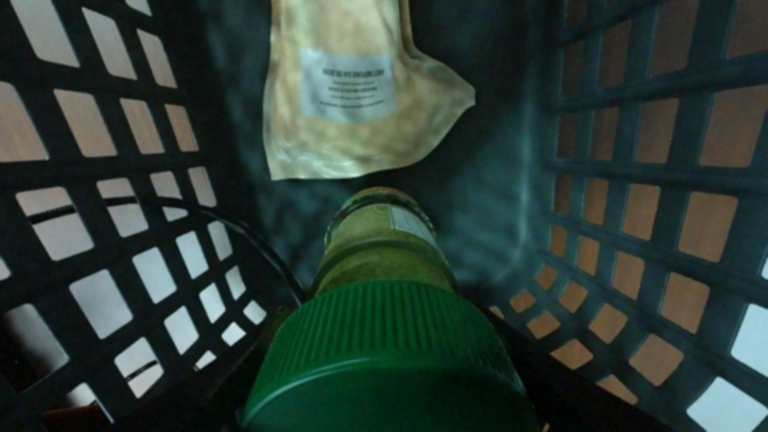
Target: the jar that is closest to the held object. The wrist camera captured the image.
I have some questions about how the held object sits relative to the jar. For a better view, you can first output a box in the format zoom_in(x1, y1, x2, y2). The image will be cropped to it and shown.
zoom_in(150, 32, 550, 432)
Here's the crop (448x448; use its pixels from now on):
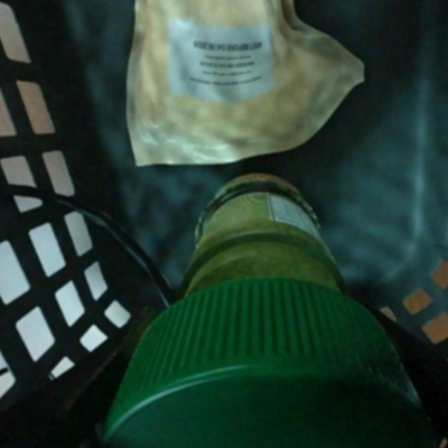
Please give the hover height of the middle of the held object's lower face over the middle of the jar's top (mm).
20.7 mm
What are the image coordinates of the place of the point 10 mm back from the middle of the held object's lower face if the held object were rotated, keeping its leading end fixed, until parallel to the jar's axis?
(265, 419)
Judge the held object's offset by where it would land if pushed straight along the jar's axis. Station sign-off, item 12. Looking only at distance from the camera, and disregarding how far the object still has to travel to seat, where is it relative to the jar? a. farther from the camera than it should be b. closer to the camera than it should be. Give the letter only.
b
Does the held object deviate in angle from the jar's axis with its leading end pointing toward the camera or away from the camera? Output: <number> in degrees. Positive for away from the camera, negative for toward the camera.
-6.2
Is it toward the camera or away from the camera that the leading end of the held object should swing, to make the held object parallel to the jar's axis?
away
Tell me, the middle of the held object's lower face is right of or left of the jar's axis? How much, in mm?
left, 0.3 mm
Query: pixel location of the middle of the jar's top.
(264, 334)
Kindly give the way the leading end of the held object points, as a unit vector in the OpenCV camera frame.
[-0.02, -0.39, 0.92]
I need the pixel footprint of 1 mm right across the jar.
3.0
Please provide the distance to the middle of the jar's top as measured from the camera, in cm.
10.2 cm
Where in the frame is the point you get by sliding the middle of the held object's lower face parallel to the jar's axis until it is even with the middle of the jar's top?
(263, 323)
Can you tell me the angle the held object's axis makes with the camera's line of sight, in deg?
55.8°
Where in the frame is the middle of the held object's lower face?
(264, 379)
